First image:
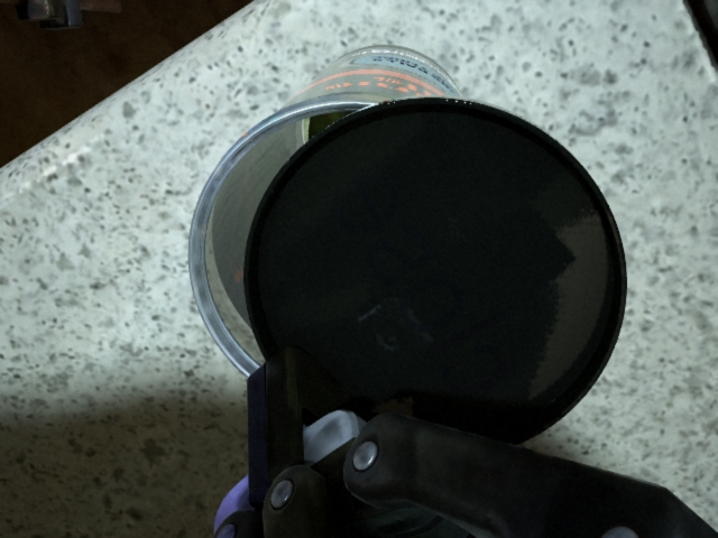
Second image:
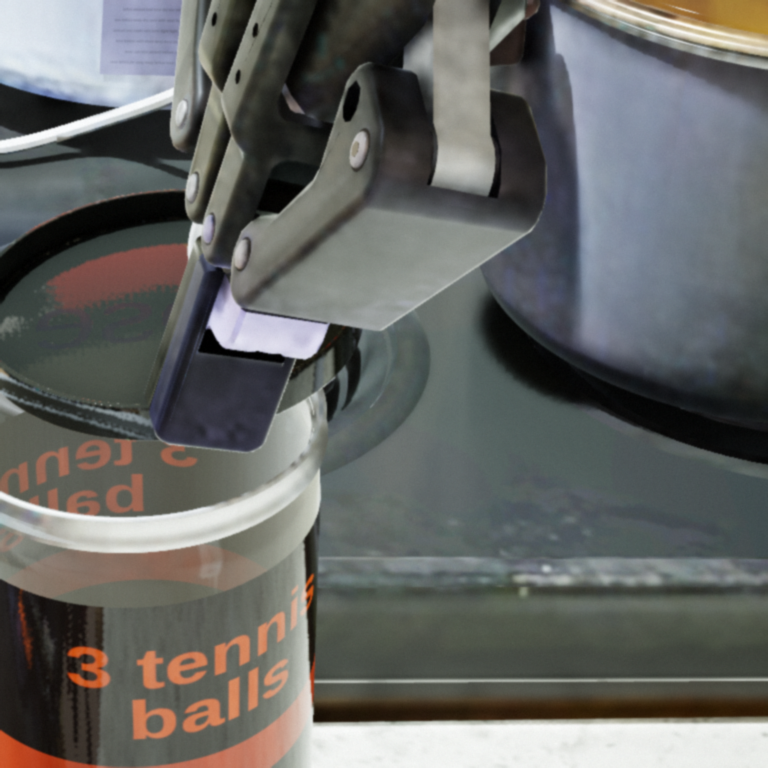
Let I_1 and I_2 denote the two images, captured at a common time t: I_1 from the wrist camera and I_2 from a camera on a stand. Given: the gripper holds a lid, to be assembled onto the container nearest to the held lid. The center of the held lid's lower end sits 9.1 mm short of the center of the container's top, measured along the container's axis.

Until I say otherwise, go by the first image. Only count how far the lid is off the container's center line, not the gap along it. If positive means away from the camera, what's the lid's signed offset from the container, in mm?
-2.7 mm
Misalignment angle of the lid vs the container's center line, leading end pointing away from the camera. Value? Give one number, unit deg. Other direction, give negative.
1.6
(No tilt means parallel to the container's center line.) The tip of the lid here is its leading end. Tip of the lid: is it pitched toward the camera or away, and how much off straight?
Away, 1.6°
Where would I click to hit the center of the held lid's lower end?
(431, 279)
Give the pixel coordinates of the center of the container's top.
(354, 271)
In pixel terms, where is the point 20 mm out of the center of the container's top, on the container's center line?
(347, 304)
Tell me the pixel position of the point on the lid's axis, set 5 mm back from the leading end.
(429, 287)
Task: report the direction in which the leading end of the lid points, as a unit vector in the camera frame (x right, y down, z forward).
[0.14, -0.29, 0.95]
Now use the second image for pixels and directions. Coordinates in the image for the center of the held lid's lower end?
(171, 323)
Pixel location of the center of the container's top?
(132, 404)
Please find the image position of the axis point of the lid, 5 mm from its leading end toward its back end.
(169, 302)
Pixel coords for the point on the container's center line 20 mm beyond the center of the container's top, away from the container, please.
(130, 316)
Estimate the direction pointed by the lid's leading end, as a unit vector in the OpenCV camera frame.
[0.02, 0.80, 0.60]
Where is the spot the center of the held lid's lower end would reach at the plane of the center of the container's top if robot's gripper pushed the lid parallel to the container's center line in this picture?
(172, 361)
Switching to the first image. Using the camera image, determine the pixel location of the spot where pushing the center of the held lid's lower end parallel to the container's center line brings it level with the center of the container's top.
(430, 265)
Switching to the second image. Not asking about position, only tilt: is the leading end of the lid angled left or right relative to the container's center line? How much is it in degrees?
Right, 4.1°
